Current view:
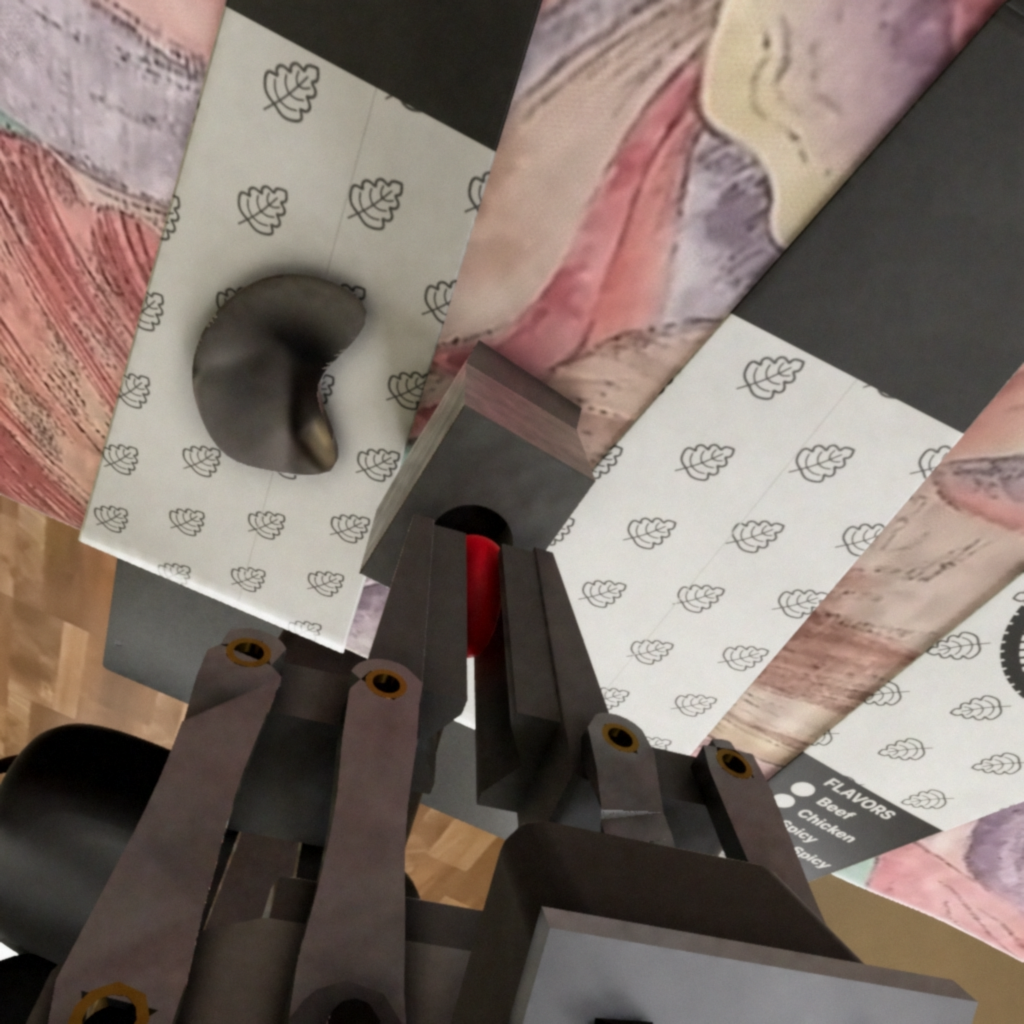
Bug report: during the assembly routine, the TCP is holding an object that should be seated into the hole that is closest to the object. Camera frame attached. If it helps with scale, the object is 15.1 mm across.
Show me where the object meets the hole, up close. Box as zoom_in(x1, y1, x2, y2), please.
zoom_in(350, 470, 570, 690)
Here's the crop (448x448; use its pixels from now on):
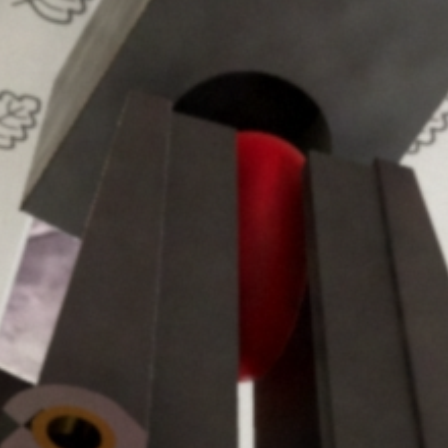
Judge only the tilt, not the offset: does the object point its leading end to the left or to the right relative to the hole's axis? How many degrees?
1° right
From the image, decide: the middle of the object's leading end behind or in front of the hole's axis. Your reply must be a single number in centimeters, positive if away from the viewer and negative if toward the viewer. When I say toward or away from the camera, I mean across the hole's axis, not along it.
-0.06
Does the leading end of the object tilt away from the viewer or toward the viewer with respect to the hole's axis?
toward
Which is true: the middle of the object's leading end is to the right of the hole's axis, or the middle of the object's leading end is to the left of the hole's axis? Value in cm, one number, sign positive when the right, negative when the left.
0.04
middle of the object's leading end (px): (249, 185)
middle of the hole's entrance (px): (246, 149)
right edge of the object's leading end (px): (314, 185)
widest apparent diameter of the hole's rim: 174 px
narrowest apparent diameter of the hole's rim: 154 px
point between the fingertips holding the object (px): (243, 228)
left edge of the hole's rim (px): (158, 149)
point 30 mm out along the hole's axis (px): (245, 281)
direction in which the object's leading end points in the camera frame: [-0.02, -0.52, 0.85]
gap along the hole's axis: 1.00 cm
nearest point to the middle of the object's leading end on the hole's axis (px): (245, 189)
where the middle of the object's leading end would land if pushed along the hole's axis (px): (249, 145)
